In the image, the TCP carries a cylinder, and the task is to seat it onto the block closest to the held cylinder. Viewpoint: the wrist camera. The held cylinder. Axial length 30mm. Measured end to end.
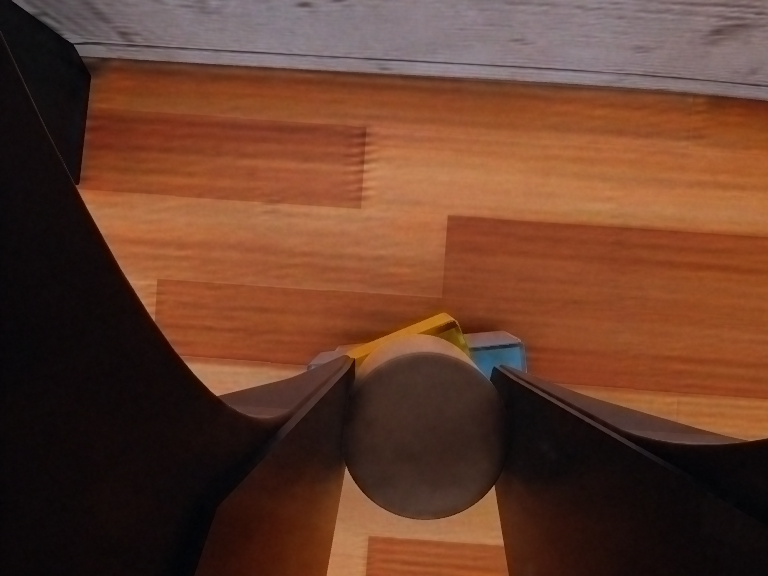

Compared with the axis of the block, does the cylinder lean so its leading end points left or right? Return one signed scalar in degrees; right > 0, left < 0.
-0.3
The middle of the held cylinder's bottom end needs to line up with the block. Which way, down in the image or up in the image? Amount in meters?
0.0016 m down
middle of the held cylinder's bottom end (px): (417, 400)
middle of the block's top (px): (419, 403)
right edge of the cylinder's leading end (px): (484, 400)
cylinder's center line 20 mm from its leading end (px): (421, 422)
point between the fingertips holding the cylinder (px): (416, 377)
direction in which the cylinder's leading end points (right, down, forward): [0.01, -0.03, 1.00]
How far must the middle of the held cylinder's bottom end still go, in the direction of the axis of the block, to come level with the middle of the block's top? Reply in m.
Unclear when looking along the axis: probably 0.0000 to 0.0120 m. A side view would help.
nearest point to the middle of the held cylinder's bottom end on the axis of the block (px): (420, 407)
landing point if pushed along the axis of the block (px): (416, 396)
